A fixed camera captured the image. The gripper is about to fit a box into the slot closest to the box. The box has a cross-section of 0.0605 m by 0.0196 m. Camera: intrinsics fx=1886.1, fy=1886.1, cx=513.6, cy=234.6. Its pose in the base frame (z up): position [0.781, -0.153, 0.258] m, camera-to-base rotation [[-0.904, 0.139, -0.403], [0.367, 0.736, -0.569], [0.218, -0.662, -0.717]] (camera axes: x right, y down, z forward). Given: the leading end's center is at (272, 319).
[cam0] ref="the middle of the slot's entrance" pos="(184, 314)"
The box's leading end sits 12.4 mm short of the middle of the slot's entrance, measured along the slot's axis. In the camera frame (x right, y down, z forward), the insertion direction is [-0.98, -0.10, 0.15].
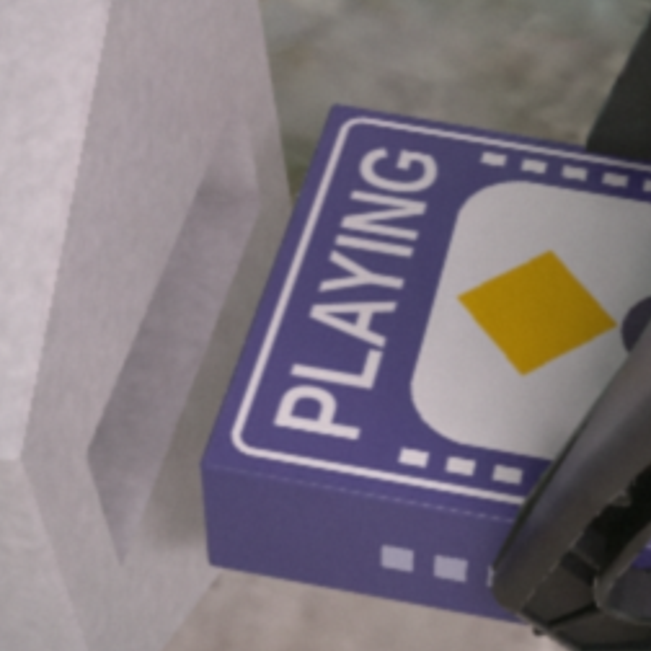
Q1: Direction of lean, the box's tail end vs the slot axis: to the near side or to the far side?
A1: far side
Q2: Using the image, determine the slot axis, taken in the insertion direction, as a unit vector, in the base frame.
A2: [0.82, -0.52, -0.25]
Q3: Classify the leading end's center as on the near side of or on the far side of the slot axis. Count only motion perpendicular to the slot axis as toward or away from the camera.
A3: near side
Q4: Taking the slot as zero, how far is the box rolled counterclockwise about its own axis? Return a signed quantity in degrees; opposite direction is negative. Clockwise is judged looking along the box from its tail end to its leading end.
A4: 0
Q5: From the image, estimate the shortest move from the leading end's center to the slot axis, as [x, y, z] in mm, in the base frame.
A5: [-1.8, -1.4, -3.1]
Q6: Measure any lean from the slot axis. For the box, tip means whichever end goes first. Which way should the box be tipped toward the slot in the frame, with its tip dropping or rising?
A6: dropping
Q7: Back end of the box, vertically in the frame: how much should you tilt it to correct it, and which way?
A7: 4°, up
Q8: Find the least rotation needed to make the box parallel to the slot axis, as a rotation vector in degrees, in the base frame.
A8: [3, 5, 0]
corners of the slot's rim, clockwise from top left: (240, 88), (261, 205), (120, 569), (85, 454)
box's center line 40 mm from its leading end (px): (594, 377)
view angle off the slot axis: 72°
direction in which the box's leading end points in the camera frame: [-0.98, -0.17, 0.07]
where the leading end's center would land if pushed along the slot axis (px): (175, 309)
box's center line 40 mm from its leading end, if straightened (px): (596, 354)
